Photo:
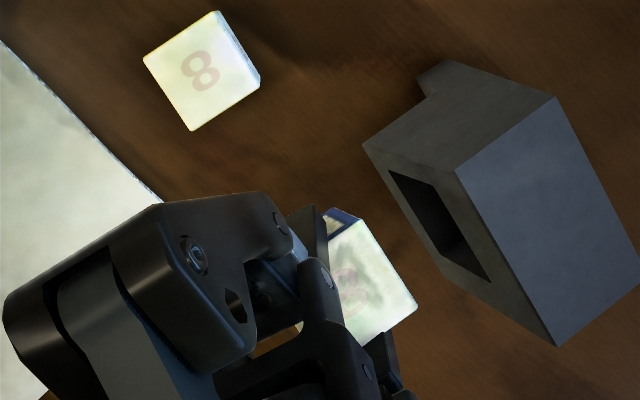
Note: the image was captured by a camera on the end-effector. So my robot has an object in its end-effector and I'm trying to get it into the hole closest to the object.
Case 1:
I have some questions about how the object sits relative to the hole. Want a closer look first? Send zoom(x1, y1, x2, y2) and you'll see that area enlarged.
zoom(300, 80, 540, 320)
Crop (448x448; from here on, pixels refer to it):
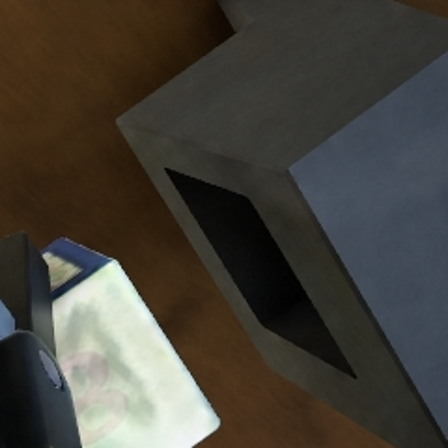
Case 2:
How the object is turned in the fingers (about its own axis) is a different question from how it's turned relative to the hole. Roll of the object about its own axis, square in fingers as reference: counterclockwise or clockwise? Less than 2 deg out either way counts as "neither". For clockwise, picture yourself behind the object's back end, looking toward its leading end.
Counterclockwise
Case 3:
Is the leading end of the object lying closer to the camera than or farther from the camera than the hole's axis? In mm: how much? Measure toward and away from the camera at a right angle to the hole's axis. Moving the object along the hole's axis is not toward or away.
Closer, 10.0 mm
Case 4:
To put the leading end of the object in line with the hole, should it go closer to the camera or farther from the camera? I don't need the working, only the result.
Farther
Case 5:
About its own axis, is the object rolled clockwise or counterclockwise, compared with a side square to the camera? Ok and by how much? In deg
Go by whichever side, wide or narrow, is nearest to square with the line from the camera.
Clockwise, 18 deg
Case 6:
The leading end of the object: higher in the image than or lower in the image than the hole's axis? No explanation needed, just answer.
Higher
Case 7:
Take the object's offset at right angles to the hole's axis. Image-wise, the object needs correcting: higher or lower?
Lower
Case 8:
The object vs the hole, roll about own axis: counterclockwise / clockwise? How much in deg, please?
Counterclockwise, 5 deg
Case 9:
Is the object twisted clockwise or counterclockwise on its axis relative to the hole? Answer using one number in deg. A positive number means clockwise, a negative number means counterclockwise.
-5
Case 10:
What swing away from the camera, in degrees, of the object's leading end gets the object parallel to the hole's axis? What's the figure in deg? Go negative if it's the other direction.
-1
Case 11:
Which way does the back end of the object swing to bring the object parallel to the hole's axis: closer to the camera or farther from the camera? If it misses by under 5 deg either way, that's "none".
none
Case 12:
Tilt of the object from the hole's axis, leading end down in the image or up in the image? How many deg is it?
Down, 1 deg
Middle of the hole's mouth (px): (255, 268)
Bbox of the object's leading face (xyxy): [62, 233, 225, 426]
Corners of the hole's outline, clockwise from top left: (162, 166), (248, 197), (359, 381), (261, 325)
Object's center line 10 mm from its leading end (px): (86, 362)
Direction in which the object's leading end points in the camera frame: [0.81, -0.57, 0.13]
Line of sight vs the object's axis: 81 deg
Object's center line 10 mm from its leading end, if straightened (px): (86, 363)
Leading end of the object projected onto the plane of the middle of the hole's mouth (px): (253, 240)
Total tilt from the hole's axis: 1 deg
